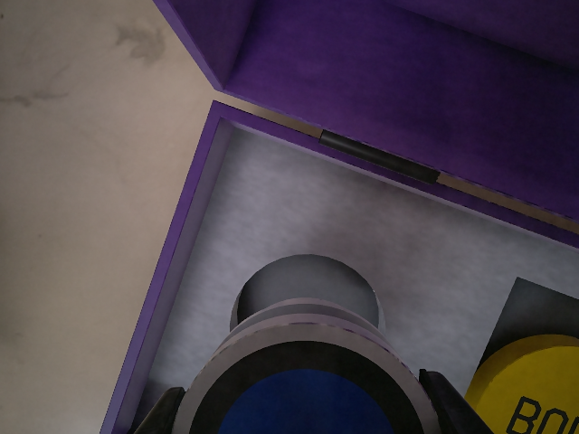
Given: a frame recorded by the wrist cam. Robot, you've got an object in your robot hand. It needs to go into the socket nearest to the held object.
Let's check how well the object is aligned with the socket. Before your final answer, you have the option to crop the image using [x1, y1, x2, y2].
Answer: [150, 150, 420, 420]
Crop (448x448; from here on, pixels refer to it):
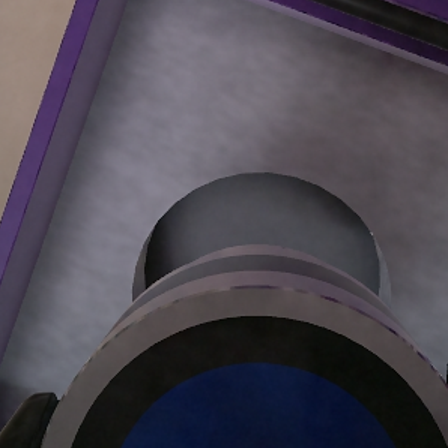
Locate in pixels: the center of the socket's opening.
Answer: (260, 300)
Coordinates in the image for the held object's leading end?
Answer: (258, 377)
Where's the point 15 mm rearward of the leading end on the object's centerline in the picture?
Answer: (258, 410)
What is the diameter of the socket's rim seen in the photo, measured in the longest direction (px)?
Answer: 260
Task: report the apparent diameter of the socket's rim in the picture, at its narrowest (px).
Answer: 249
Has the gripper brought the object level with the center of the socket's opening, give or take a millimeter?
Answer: No
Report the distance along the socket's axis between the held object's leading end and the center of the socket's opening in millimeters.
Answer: 27.4 mm
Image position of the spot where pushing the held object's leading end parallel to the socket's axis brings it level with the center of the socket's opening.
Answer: (260, 319)
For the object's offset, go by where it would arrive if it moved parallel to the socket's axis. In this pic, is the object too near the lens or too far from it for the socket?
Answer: Too far
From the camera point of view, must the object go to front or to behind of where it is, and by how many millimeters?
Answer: To front, 4.5 mm
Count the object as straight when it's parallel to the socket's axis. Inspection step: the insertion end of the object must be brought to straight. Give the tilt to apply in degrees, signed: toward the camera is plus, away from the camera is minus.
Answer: 7°
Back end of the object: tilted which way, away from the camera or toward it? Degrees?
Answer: Toward the camera, 7°
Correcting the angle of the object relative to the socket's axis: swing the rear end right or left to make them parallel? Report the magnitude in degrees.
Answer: 1° left
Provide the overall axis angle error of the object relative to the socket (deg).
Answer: 7
